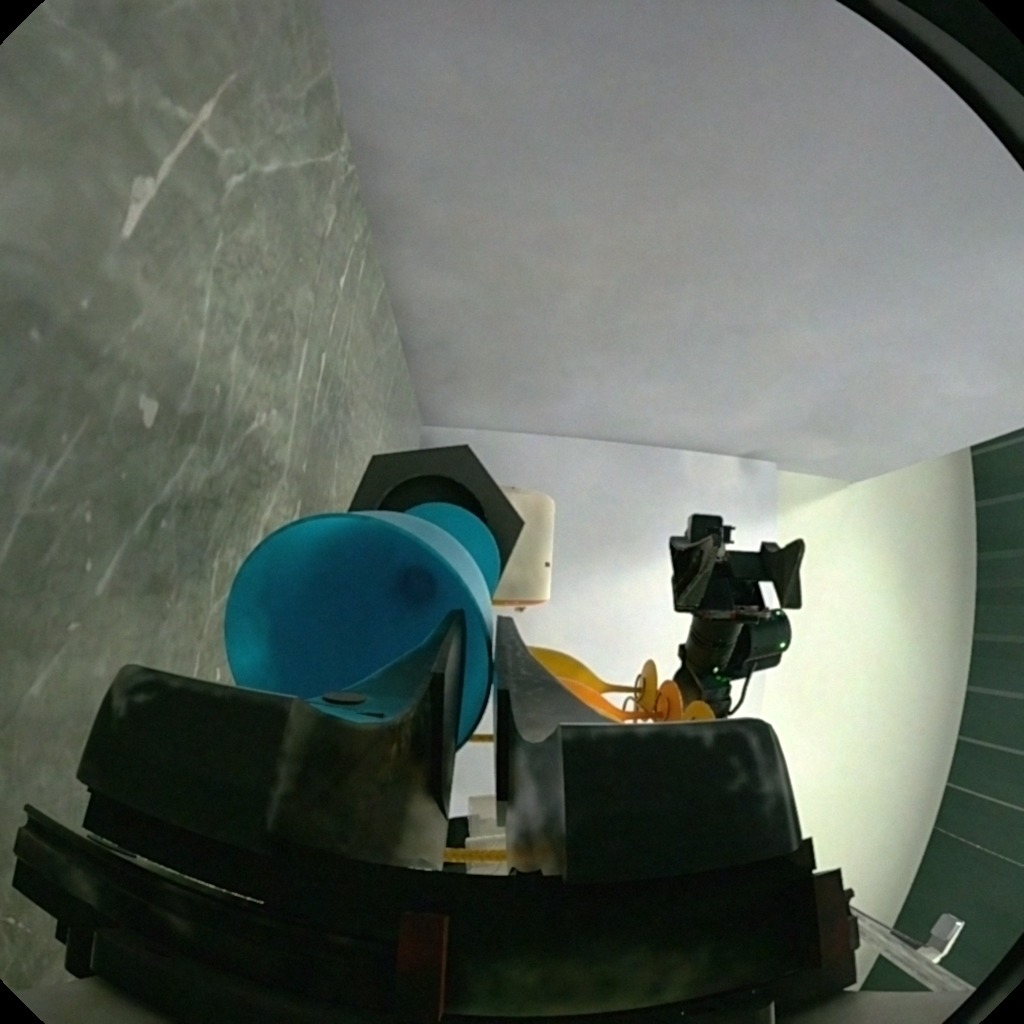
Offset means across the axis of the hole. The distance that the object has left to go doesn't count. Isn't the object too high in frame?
No
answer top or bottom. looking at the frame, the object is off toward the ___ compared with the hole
bottom
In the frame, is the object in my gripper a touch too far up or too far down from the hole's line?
down
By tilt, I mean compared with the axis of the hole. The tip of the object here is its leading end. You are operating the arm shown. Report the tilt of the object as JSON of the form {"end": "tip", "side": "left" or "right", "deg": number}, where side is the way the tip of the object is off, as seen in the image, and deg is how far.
{"end": "tip", "side": "right", "deg": 5}
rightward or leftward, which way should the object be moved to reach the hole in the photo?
leftward
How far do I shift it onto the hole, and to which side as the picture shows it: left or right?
8 mm to the left
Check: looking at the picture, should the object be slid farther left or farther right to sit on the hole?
Farther left
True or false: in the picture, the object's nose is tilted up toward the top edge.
True
